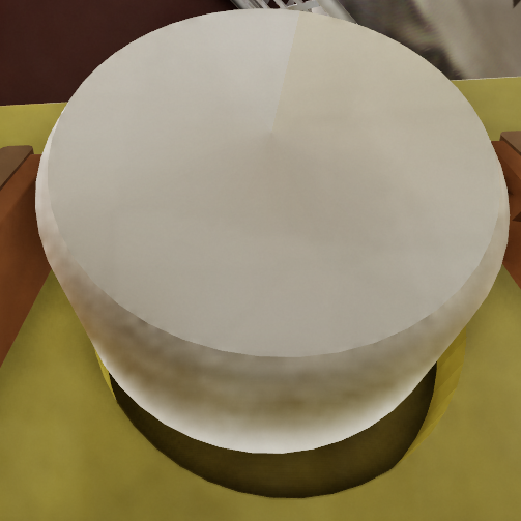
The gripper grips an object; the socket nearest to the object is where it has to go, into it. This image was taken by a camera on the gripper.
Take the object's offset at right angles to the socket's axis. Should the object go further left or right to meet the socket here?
right
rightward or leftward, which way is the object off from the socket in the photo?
leftward
